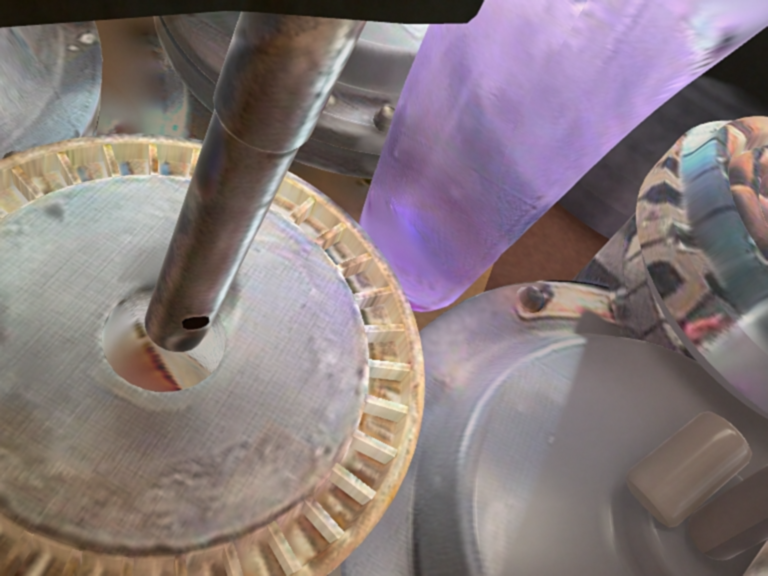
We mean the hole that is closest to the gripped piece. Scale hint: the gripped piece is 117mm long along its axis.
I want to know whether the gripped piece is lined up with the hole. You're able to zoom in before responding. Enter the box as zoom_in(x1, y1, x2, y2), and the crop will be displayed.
zoom_in(20, 150, 320, 450)
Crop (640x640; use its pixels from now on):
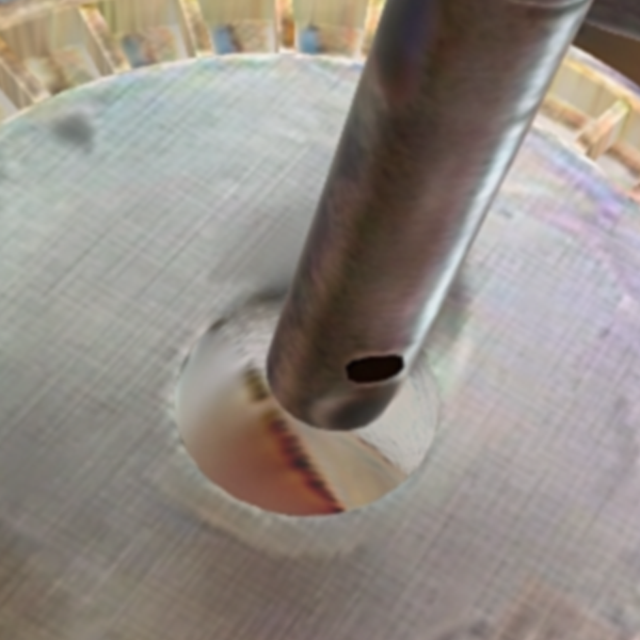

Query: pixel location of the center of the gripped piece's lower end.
(333, 373)

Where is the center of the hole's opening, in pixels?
(310, 399)

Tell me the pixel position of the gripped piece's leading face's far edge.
(340, 316)

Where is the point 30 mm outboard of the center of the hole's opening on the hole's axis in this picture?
(328, 244)

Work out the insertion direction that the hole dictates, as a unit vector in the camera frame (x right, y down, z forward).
[-0.30, 0.53, 0.79]

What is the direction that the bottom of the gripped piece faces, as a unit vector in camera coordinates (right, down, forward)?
[-0.41, 0.51, 0.76]

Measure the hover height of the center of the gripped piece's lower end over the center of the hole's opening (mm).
5.6 mm

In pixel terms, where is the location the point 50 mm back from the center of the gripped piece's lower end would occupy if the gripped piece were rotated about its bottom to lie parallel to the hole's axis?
(375, 64)

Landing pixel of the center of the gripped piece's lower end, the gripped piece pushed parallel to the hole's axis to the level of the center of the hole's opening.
(330, 398)

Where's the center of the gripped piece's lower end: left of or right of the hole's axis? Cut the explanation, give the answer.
Right

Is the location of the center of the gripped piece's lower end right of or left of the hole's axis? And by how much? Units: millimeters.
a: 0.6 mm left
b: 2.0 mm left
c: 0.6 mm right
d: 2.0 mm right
d

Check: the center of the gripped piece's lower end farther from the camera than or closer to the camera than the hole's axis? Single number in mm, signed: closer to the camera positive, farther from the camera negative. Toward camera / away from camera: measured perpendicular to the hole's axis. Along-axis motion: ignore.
-0.3

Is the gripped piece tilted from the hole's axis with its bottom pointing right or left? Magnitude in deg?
Left, 7 deg

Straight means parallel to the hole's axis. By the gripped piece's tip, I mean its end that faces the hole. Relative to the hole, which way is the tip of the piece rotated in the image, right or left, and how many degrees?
Left, 7 degrees
